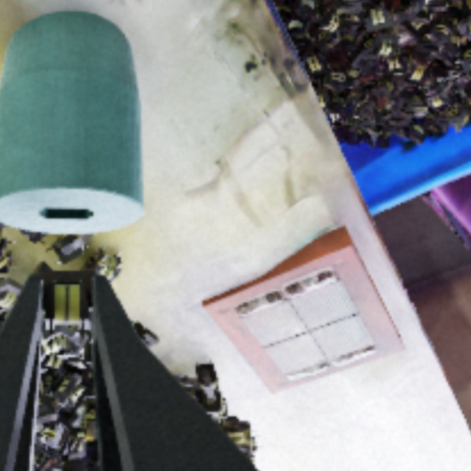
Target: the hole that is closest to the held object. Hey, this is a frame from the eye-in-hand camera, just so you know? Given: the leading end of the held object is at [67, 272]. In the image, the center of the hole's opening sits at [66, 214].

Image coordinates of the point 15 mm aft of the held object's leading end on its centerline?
[66, 327]

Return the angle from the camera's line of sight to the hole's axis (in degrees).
72.8°

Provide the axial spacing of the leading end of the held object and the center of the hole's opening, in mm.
17.5 mm

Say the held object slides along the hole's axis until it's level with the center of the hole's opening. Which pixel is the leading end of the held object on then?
[68, 212]

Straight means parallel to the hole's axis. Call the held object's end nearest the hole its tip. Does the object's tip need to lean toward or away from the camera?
It needs to lean toward the camera.

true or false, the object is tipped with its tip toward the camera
false

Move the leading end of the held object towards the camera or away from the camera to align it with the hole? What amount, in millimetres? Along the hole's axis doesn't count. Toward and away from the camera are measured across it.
Can't tell exactly from this view: somewhere between 0.0 mm and 10.0 mm away. A closer look or another angle would help.

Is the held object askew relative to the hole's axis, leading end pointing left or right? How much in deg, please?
left, 0.4°
